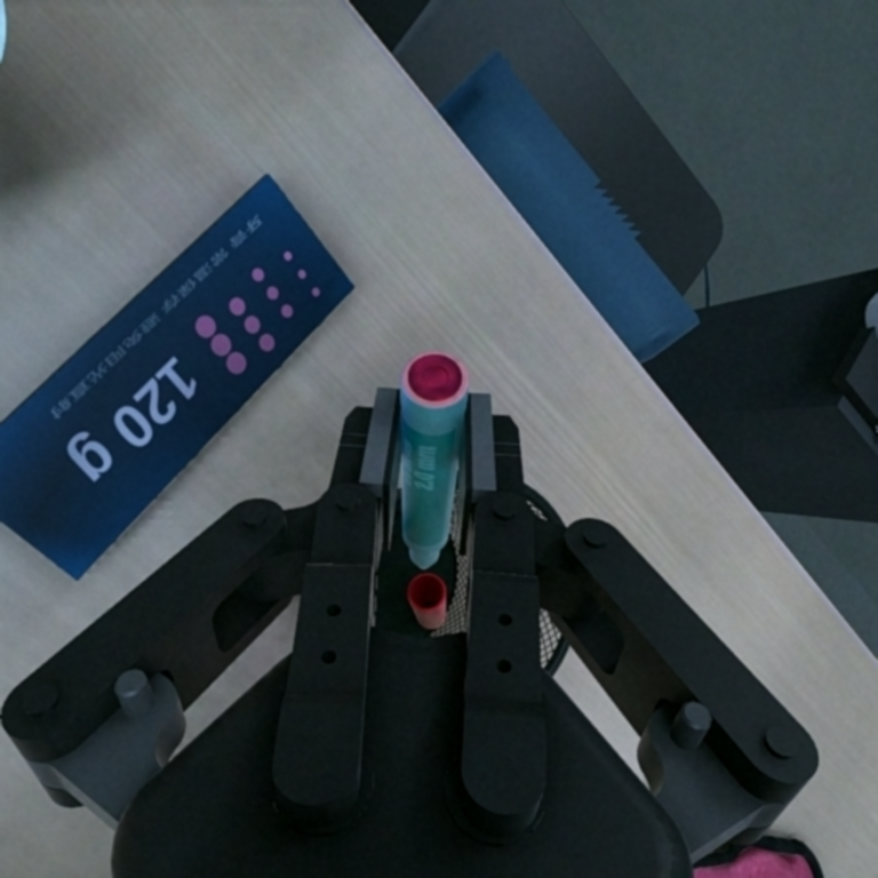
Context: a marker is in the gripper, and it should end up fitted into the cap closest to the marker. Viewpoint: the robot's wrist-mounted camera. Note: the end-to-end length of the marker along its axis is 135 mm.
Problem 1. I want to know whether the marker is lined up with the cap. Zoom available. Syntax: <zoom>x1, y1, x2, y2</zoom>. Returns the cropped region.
<zoom>390, 530, 510, 650</zoom>
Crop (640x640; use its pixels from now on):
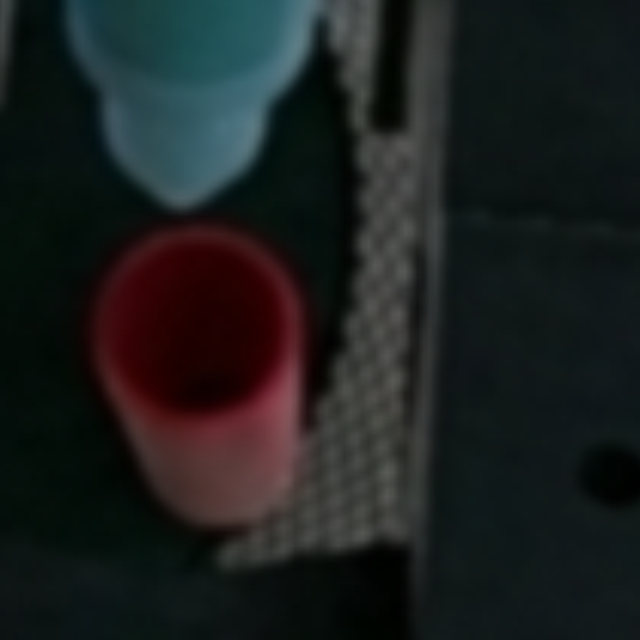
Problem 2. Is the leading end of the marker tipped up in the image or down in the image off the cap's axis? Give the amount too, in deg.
Down, 2°
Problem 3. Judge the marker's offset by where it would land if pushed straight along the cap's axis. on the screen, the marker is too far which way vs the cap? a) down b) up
b
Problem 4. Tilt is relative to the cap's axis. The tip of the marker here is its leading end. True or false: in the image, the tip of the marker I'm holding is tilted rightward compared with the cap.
False
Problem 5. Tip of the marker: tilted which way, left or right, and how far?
4° to the left
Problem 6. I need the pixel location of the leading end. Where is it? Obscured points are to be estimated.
(180, 187)
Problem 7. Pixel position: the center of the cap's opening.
(196, 327)
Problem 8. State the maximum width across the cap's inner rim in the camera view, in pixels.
174 px
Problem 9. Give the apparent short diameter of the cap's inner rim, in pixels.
169 px
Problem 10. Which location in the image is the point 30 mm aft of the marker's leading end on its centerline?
(188, 42)
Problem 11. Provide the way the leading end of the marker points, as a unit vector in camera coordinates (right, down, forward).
[-0.04, 0.48, 0.88]
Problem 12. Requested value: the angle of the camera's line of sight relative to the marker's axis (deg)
19°
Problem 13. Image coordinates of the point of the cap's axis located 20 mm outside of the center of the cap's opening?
(183, 260)
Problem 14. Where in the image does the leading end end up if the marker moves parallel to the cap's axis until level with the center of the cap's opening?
(200, 297)
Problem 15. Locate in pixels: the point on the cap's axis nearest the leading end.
(175, 220)
